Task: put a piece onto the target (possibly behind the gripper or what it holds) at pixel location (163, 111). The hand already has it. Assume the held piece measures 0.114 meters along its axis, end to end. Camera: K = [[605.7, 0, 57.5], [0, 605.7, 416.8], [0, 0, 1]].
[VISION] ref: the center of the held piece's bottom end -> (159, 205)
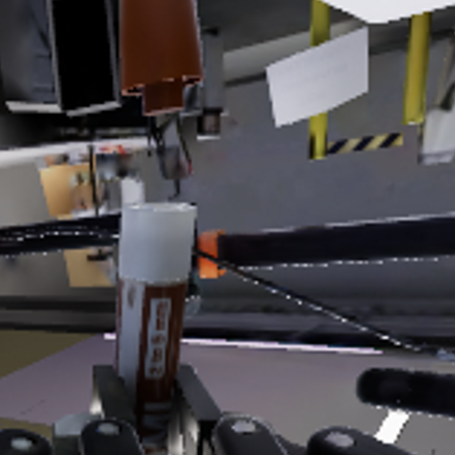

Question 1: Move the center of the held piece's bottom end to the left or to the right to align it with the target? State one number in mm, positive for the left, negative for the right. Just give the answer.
-3
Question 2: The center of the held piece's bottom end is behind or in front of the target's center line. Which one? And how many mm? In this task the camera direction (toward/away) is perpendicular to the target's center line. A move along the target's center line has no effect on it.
Can't tell exactly from this view: somewhere between 10 mm in front and 19 mm behind. I'd look again from closer, or from another side.
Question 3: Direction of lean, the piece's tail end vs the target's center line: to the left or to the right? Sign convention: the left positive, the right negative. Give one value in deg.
9
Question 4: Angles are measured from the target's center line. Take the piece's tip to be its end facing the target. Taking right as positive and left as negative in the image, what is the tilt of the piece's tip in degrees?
9°
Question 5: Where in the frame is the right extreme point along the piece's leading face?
(196, 206)
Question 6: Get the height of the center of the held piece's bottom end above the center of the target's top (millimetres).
20
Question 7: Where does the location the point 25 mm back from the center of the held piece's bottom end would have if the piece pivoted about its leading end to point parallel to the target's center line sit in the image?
(166, 308)
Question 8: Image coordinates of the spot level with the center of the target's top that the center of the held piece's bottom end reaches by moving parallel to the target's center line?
(152, 113)
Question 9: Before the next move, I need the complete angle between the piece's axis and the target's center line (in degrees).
10
